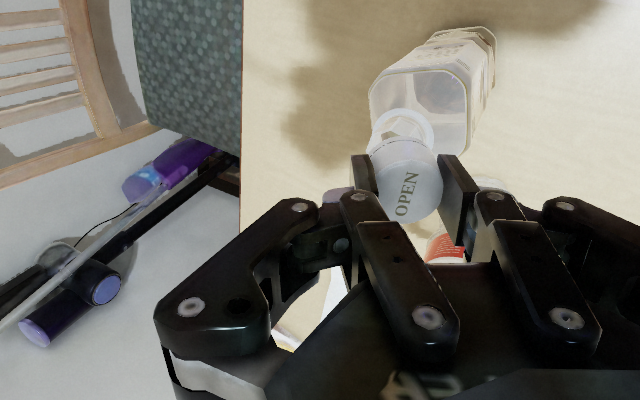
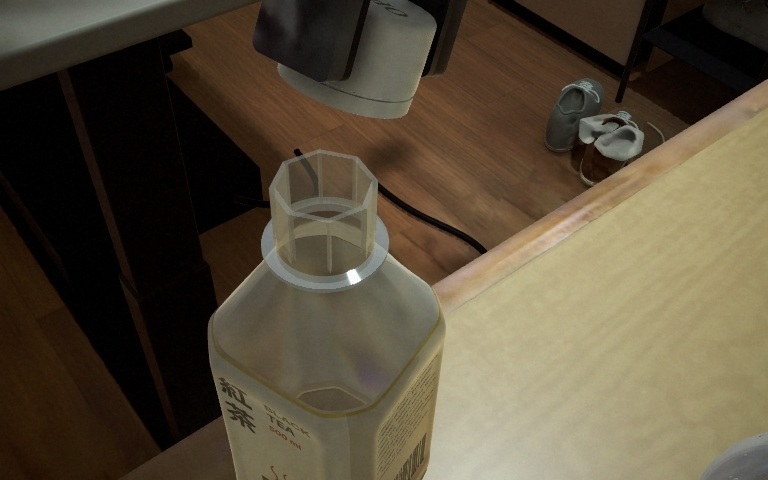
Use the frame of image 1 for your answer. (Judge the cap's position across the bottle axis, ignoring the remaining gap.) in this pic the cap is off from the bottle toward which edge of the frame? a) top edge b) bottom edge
a

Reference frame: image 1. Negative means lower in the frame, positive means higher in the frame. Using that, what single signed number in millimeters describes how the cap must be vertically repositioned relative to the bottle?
-3 mm

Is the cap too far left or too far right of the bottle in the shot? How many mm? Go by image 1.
Right, 10 mm

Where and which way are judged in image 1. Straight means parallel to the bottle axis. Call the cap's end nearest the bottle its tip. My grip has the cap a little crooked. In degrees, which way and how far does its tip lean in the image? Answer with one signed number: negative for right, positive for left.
24°

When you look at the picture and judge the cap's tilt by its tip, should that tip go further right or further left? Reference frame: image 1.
The tip should go further right.

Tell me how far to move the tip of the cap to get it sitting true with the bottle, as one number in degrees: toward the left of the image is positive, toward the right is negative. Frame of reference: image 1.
-24°
